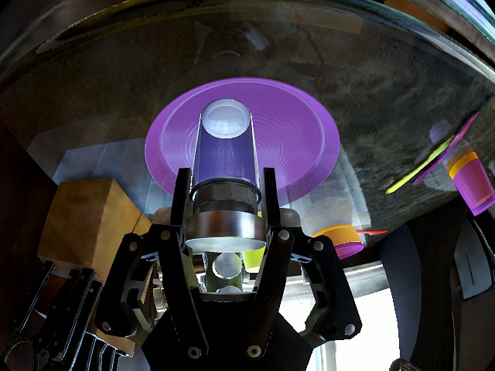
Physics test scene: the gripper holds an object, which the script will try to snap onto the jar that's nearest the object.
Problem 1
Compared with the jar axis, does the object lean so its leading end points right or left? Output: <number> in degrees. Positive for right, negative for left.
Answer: 1.4
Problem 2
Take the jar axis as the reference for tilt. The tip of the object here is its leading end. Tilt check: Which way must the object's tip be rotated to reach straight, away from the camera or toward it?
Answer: The tip must be rotated 6.9° away from the camera.
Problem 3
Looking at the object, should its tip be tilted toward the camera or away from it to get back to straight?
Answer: away
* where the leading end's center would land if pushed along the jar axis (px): (225, 213)
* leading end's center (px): (225, 224)
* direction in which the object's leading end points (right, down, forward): [-0.03, -0.89, 0.46]
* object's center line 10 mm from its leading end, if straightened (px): (226, 241)
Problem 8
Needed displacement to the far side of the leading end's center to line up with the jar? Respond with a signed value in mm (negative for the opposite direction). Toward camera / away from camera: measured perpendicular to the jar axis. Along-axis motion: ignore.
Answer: 1.6
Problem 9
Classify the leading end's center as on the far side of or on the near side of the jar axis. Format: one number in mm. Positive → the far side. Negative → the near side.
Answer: -1.6
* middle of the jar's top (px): (225, 214)
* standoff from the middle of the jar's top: 6.5 mm
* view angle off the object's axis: 73.1°
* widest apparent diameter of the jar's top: 65 px
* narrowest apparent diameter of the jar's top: 29 px
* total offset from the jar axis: 1.6 mm
